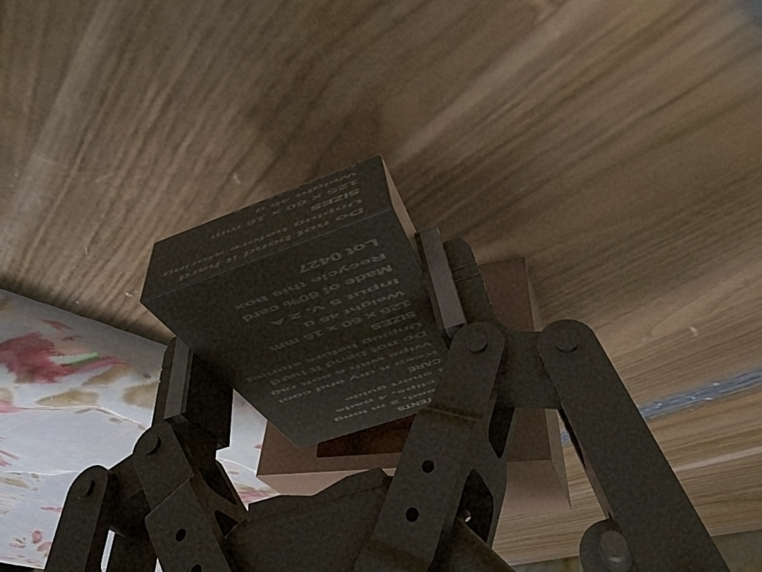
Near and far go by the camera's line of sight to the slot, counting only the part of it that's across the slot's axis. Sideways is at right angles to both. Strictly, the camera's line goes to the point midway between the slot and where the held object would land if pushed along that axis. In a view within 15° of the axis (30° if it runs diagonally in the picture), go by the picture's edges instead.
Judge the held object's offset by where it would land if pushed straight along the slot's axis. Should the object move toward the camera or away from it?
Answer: toward
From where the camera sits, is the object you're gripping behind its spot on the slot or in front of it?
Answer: Behind
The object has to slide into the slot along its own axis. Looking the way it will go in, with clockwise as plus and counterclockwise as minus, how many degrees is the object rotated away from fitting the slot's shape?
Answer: -12°
